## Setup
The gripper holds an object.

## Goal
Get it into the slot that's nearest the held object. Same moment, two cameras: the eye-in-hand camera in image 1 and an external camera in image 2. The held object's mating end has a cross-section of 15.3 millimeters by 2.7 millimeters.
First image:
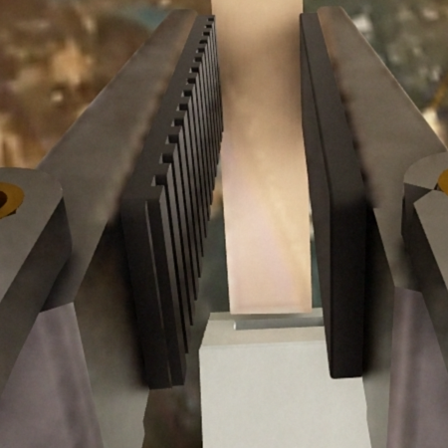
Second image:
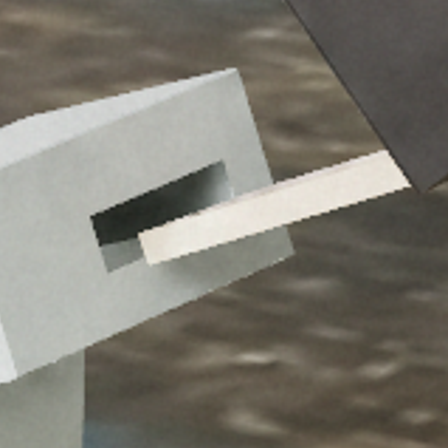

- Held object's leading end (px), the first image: x=271, y=311
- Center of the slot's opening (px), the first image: x=281, y=323
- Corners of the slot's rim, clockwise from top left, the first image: x=235, y=320, x=327, y=316, x=330, y=326, x=233, y=330
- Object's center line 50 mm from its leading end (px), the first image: x=261, y=41
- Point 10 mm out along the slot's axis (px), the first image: x=280, y=270
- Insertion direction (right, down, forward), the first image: [0.02, 0.99, 0.11]
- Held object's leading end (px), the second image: x=201, y=227
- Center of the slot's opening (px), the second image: x=165, y=215
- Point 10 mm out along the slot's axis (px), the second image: x=253, y=196
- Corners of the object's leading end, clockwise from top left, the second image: x=138, y=234, x=253, y=191, x=263, y=221, x=148, y=265
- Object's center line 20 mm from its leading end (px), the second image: x=376, y=174
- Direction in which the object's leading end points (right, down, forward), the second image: [-0.64, 0.19, 0.74]
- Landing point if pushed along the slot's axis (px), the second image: x=186, y=231
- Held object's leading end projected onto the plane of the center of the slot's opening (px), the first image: x=271, y=320

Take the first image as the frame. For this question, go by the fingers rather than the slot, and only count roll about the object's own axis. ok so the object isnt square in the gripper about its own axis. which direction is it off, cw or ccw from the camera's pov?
cw

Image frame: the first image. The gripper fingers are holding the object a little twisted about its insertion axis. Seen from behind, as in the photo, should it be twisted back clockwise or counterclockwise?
Counterclockwise

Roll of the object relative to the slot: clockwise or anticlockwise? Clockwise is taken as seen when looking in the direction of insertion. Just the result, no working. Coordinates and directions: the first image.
Clockwise

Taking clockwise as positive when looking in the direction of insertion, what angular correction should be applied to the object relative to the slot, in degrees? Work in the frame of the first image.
-2°

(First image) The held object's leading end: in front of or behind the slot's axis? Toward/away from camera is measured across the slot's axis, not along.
Behind

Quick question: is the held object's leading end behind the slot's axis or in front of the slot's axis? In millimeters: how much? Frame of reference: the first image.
Behind, 2 mm

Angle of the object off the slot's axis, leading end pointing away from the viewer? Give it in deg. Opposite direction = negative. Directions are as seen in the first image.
3

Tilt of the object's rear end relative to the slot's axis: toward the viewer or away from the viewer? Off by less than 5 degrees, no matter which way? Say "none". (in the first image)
none

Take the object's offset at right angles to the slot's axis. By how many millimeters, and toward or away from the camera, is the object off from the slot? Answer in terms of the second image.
2 mm away from the camera.
